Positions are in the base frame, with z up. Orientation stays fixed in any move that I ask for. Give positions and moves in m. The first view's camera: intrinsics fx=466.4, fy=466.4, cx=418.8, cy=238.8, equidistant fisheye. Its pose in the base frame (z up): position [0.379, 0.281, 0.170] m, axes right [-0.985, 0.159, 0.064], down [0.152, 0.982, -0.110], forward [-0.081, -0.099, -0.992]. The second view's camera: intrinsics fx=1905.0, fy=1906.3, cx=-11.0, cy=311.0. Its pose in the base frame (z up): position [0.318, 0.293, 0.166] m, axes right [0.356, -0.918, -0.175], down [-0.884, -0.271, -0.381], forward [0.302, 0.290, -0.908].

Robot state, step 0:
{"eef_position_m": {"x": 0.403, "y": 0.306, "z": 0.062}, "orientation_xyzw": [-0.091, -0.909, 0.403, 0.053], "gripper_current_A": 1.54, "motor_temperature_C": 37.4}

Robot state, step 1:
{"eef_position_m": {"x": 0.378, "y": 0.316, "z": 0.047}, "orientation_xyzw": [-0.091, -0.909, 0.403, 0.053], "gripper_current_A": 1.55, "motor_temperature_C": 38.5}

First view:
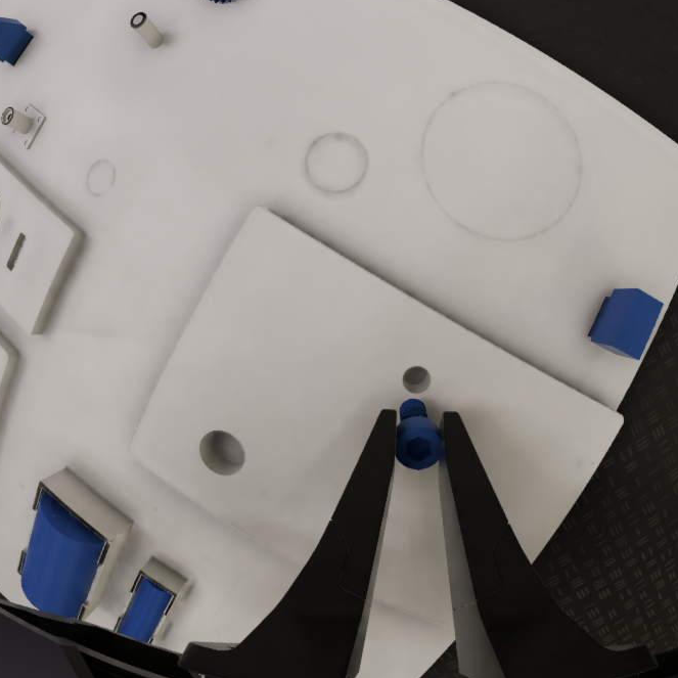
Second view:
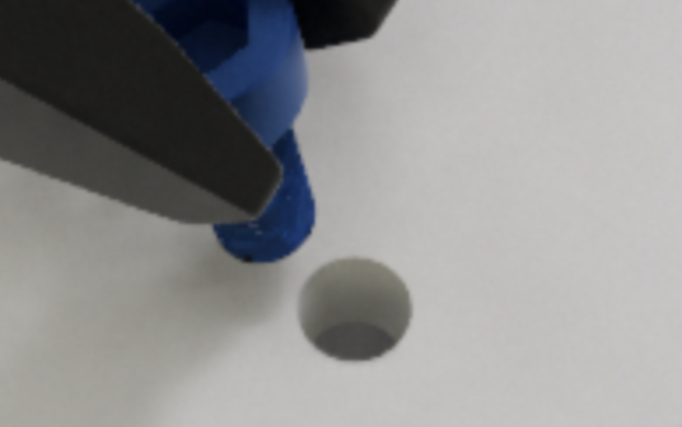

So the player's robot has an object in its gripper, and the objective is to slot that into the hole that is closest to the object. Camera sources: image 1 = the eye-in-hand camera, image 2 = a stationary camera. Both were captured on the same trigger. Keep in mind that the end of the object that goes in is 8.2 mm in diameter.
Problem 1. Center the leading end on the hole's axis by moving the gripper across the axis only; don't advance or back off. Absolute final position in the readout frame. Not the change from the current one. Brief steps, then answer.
Now at {"x": 0.378, "y": 0.316, "z": 0.047}
Move by {"x": -0.003, "y": -0.008, "z": 0.000}
x: 0.378 - 0.003 = 0.375
y: 0.316 - 0.008 = 0.308
z: 0.047 + 0.000 = 0.047
Answer: {"x": 0.375, "y": 0.308, "z": 0.047}
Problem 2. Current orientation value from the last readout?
[-0.091, -0.909, 0.403, 0.053]
